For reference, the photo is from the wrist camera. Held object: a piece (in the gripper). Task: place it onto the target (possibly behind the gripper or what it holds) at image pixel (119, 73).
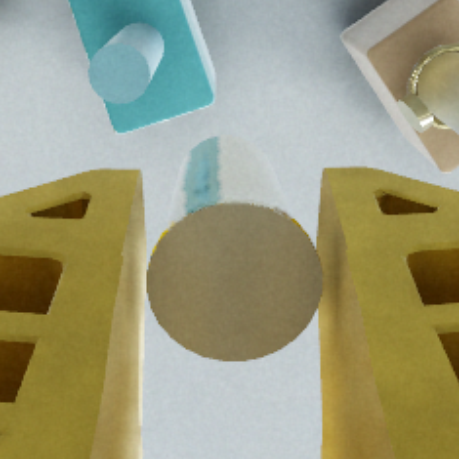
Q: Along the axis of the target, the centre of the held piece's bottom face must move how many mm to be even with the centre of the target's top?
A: Hard to tell when looking along the axis: probably 16 to 31 mm. A look from the side would settle it.
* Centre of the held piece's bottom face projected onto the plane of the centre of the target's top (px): (224, 150)
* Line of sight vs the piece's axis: 11.6 deg
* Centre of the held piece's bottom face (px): (226, 181)
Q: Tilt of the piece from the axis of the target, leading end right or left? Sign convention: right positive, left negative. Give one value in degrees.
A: -0.2
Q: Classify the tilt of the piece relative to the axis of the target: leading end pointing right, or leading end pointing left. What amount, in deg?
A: 0.2 deg left
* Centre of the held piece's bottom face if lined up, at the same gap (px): (104, 93)
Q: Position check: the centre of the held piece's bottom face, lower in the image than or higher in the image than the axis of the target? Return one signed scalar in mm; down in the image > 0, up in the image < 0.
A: 11.7
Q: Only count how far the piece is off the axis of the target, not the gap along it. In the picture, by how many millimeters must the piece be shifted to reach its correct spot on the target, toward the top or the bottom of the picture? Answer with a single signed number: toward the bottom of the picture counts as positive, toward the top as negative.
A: -11.7 mm
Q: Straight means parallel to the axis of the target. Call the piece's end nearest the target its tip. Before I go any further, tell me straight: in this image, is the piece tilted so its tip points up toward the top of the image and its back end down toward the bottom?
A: No
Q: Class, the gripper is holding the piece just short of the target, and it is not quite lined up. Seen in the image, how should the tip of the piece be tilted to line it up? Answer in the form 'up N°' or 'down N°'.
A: up 3.1°
